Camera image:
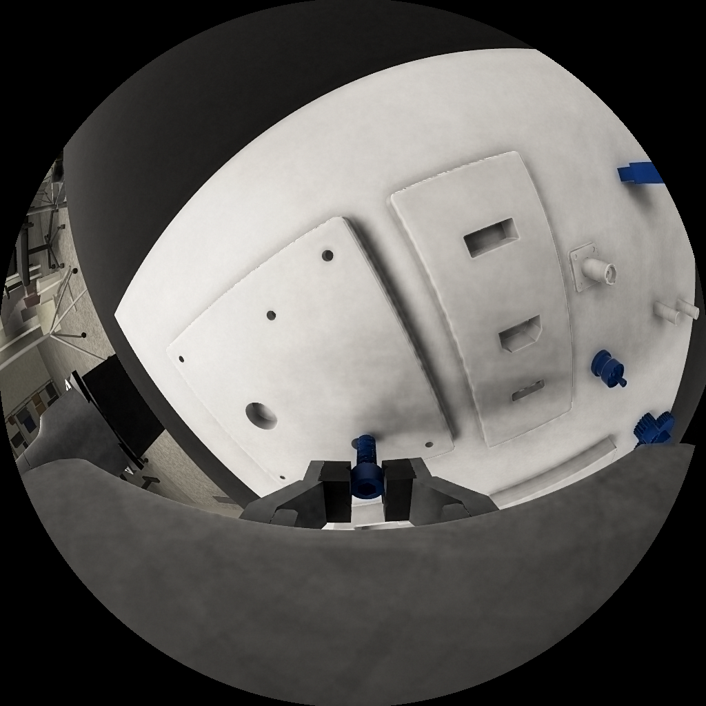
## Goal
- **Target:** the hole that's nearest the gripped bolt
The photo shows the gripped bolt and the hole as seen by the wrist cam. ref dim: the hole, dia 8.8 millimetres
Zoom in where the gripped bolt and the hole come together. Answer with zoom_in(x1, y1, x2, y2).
zoom_in(310, 410, 420, 520)
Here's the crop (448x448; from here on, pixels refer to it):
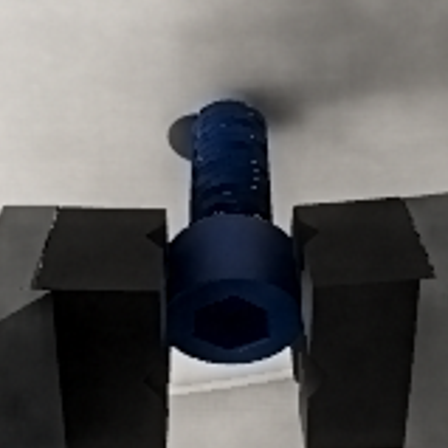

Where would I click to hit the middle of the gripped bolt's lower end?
[229, 126]

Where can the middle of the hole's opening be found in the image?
[207, 140]

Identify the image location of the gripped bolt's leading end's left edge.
[191, 123]

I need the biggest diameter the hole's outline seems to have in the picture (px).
78

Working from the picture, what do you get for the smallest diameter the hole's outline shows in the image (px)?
51

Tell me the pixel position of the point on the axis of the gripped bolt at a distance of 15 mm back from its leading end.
[230, 221]

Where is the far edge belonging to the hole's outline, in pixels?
[204, 165]

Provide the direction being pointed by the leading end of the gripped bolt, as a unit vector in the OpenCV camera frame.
[0.03, -0.32, 0.95]

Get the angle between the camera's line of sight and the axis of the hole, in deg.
48

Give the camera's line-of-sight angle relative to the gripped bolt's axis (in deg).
39

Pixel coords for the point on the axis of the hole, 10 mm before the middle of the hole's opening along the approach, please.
[197, 207]

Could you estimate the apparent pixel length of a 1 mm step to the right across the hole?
8.8

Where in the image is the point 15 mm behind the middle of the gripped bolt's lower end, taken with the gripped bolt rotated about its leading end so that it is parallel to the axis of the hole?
[214, 234]

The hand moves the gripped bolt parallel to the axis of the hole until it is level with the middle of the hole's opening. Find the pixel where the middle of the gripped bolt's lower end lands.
[231, 109]

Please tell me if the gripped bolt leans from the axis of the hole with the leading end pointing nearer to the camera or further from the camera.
further

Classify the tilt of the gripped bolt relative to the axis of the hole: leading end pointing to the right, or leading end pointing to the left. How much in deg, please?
5° left

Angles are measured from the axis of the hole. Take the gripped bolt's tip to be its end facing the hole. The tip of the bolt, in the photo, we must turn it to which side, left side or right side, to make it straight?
right

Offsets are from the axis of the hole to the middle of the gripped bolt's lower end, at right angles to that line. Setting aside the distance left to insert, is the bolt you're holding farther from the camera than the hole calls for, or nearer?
Nearer

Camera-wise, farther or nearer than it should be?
Nearer
